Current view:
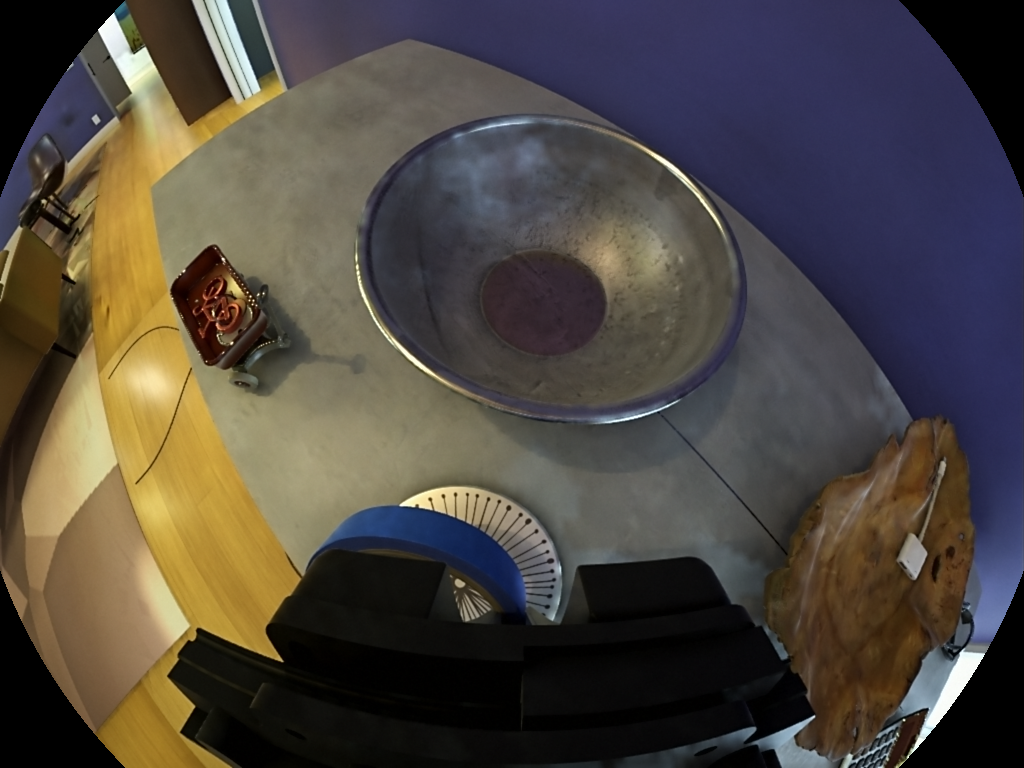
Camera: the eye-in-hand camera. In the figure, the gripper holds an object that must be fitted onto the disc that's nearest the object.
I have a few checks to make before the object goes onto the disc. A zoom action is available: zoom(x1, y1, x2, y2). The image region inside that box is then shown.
zoom(210, 300, 590, 680)
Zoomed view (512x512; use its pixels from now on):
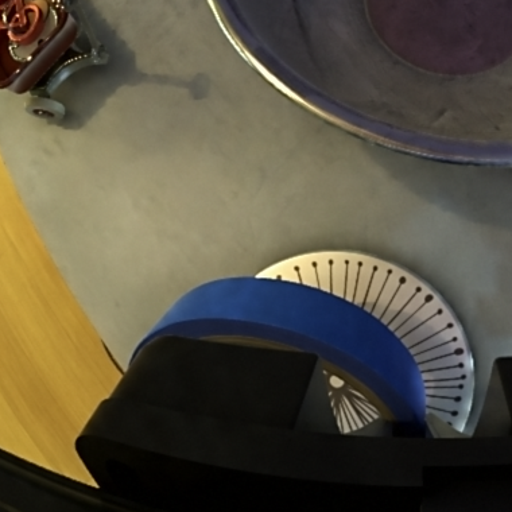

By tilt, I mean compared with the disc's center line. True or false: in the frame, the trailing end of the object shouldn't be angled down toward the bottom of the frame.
True

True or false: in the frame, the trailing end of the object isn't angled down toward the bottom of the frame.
False

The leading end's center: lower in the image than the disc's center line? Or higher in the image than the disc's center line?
Lower

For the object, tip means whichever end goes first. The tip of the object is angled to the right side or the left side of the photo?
It is angled to the right side.

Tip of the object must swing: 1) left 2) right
1

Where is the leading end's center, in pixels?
(282, 398)

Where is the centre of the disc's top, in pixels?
(337, 381)

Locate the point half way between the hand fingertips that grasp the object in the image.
(407, 422)

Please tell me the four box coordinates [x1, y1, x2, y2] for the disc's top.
[205, 249, 473, 501]

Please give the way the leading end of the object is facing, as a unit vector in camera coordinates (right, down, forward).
[0.02, -0.15, 0.99]

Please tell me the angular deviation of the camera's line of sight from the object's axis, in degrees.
44 degrees

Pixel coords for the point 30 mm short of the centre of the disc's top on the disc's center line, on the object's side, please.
(329, 398)

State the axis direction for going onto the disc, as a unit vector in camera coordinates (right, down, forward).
[-0.05, 0.33, 0.94]

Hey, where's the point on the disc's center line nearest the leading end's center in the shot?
(330, 394)

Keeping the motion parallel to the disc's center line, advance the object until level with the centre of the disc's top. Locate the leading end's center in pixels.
(295, 385)

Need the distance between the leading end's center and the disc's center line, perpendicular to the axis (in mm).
16.2 mm
